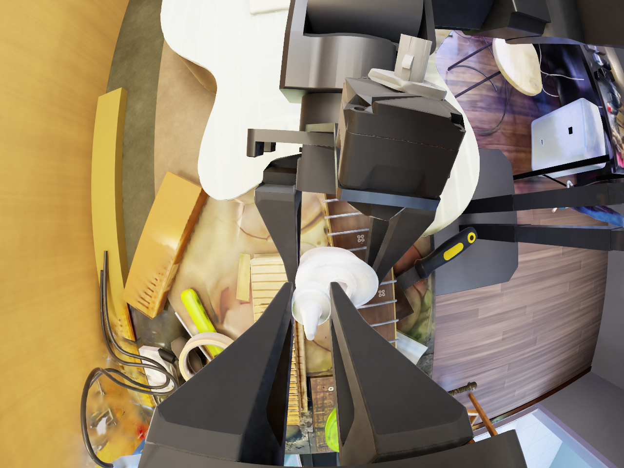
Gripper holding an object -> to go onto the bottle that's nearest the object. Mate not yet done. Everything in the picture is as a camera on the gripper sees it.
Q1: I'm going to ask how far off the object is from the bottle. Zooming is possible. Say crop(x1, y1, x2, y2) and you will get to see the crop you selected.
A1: crop(230, 230, 370, 370)
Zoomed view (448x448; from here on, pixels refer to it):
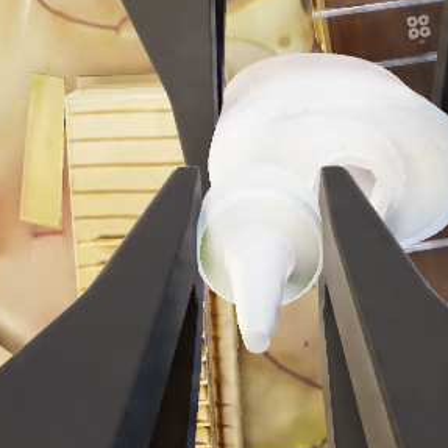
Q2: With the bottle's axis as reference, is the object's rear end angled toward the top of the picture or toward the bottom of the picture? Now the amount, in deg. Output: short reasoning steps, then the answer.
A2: Leading end at (260, 223)
30 mm back along its center line: (257, 318)
If it were straight, that would be at (260, 304)
The difference has a component of 14.7 px toward the bottom of the picture
At about 9.14 px/mm, that's 14.7 / 9.14 = 1.6 mm
Its rear end leans asin(1.6 / 30) = 3° that way, so its leading end points toward the top of the picture
Answer: 3° down
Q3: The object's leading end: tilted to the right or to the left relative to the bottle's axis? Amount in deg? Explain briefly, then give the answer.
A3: Leading end at (260, 223)
30 mm back along its center line: (257, 318)
If it were straight, that would be at (260, 304)
The difference has a component of 2.4 px to the left
At about 10.02 px/mm, that's 2.4 / 10.02 = 0.2 mm
Its rear end leans asin(0.2 / 30) = 0° that way
Answer: 0°
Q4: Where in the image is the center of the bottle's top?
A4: (351, 194)
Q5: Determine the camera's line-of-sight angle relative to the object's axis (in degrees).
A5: 19
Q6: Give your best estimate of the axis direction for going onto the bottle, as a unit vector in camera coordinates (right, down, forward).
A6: [0.00, -0.04, 1.00]
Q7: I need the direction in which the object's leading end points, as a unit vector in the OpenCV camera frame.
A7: [0.01, -0.09, 1.00]
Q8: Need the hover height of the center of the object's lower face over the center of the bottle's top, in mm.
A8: 12.7
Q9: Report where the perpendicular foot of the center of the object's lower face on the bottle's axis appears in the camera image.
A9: (360, 217)
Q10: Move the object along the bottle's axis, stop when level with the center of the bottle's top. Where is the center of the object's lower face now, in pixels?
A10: (260, 199)
